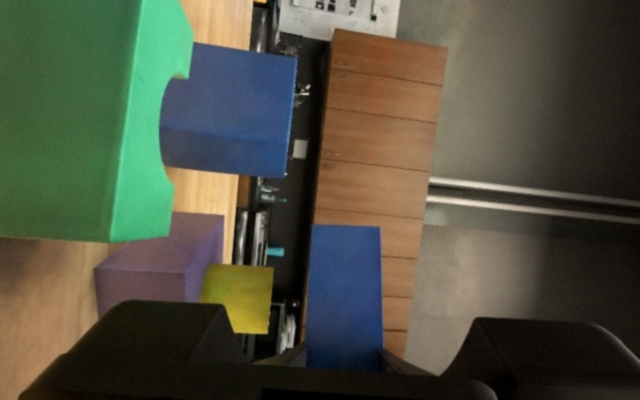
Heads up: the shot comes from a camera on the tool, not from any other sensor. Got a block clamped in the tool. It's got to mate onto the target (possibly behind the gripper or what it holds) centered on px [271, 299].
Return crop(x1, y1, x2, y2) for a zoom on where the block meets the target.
crop(220, 170, 450, 400)
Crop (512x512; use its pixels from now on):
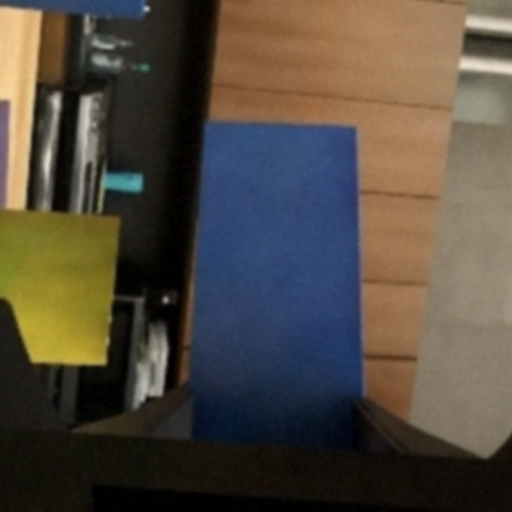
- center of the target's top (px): (113, 288)
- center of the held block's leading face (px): (208, 292)
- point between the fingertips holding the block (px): (268, 402)
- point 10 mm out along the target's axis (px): (150, 290)
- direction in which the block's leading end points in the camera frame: [-1.00, -0.02, 0.08]
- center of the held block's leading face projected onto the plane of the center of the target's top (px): (113, 287)
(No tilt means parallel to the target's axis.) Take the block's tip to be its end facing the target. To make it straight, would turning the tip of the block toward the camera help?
Yes
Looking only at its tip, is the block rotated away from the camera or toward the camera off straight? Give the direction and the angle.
Away from the camera, 12°
